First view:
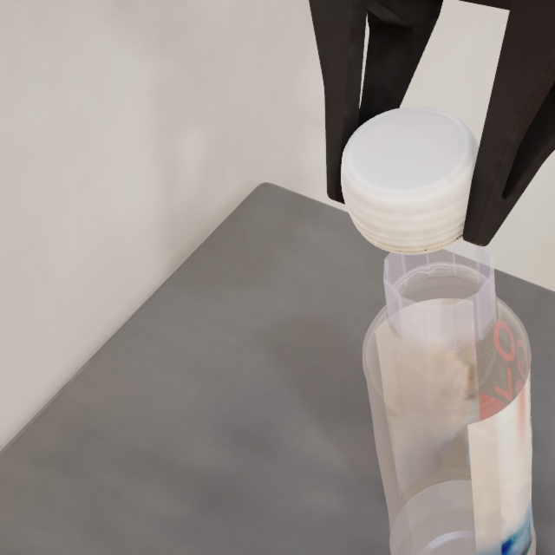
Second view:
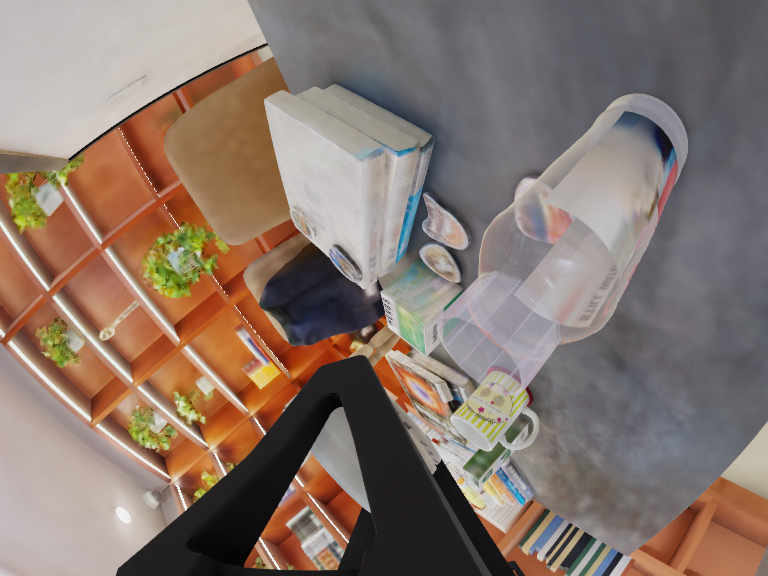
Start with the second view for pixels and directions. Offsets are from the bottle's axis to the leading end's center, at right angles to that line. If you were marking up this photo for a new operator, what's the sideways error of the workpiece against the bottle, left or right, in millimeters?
Left, 6.1 mm

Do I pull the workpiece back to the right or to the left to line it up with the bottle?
right

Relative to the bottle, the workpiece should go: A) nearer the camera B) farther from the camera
A

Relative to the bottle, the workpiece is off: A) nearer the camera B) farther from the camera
B

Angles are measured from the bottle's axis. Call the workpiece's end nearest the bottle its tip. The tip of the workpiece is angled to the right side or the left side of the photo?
It is angled to the right side.

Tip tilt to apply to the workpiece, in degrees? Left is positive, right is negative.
+3°
